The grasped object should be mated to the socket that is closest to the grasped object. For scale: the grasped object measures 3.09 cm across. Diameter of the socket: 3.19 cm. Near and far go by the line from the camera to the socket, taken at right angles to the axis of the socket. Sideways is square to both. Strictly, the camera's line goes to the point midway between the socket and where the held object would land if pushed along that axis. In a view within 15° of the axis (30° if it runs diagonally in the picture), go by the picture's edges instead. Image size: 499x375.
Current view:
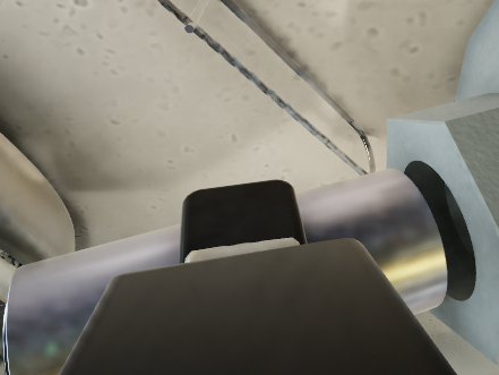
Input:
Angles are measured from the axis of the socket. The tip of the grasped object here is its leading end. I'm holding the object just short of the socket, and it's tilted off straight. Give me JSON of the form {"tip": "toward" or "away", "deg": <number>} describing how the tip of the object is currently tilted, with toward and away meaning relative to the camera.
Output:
{"tip": "away", "deg": 3}
